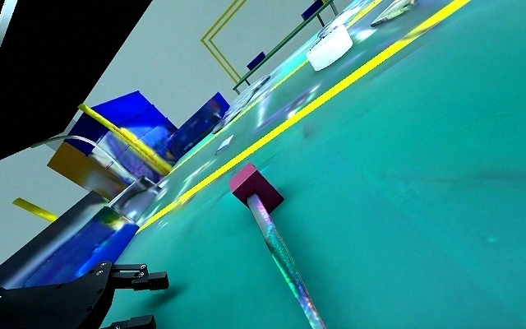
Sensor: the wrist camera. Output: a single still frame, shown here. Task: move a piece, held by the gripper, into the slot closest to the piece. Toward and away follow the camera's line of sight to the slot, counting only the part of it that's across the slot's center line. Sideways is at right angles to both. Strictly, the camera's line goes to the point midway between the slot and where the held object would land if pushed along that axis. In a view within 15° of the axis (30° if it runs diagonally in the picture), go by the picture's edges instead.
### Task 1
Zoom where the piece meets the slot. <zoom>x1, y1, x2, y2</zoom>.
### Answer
<zoom>200, 150, 300, 250</zoom>
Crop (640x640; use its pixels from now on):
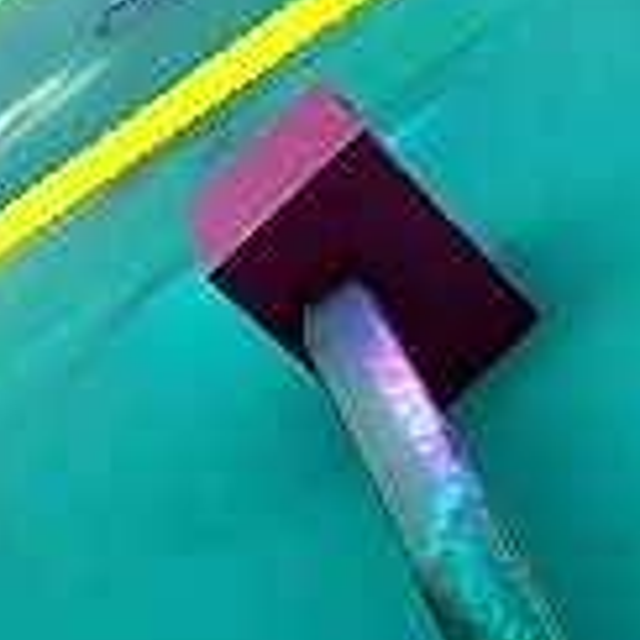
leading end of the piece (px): (327, 297)
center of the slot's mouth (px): (323, 285)
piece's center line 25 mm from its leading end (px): (370, 381)
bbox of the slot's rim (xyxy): [282, 248, 363, 323]
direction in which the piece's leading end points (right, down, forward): [-0.30, -0.32, 0.90]
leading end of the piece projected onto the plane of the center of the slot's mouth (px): (325, 294)

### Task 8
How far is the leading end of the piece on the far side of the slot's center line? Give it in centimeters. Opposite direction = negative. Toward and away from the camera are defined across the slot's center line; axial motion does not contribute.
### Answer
0.15

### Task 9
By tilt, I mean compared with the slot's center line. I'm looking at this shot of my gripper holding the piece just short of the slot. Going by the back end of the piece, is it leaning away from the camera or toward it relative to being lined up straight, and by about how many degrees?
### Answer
Away from the camera, 2°

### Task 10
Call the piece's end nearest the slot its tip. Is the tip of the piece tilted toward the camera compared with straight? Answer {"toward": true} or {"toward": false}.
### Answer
{"toward": true}
